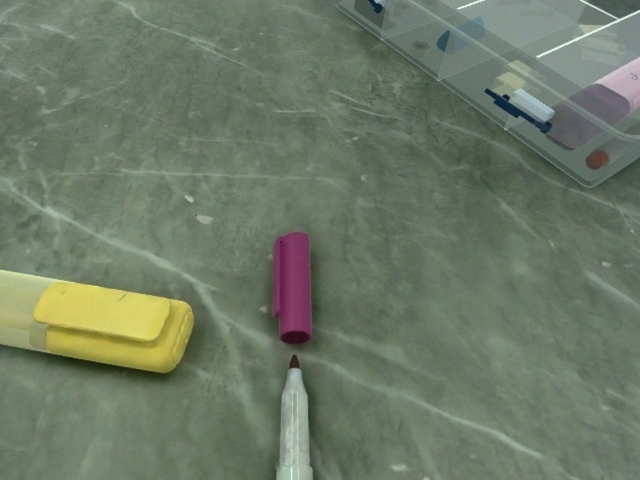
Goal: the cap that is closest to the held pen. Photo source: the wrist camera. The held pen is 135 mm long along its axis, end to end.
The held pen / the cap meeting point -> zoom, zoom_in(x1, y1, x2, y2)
zoom_in(240, 310, 390, 460)
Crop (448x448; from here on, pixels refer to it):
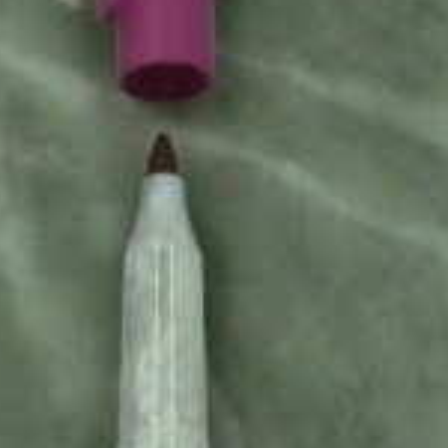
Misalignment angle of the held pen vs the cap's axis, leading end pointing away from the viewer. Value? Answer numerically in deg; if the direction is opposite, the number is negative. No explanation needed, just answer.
3
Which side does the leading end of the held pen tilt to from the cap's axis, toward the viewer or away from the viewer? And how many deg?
away, 3°
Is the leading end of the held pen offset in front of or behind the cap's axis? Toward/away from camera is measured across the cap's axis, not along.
behind
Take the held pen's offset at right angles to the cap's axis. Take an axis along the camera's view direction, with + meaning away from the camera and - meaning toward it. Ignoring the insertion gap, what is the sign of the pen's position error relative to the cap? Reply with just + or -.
+
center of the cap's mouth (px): (166, 82)
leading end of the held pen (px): (162, 134)
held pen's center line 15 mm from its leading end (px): (162, 267)
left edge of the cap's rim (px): (123, 83)
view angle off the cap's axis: 64°
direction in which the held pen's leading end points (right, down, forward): [-0.03, -0.76, 0.65]
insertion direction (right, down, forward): [-0.05, -0.79, 0.61]
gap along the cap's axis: 5.5 mm
